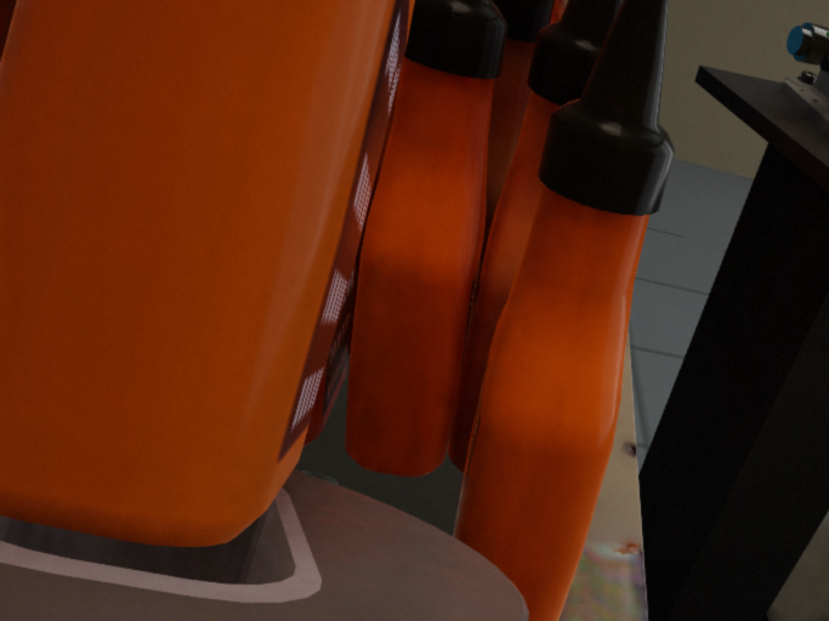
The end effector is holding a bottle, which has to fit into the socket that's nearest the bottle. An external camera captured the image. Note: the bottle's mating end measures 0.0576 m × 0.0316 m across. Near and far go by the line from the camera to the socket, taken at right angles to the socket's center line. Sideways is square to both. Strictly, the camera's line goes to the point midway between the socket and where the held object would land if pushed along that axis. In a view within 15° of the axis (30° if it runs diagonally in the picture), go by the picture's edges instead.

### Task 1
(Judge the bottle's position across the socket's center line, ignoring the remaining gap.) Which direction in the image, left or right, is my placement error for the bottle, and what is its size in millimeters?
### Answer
Left, 1 mm
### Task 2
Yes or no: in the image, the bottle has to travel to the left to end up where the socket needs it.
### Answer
No
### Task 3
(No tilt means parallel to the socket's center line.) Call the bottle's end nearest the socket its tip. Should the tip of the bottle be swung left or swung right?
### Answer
It should be swung left.
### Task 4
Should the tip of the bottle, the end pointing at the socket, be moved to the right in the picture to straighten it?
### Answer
No
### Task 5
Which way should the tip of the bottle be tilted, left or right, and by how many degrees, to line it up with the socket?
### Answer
Left, 3 degrees
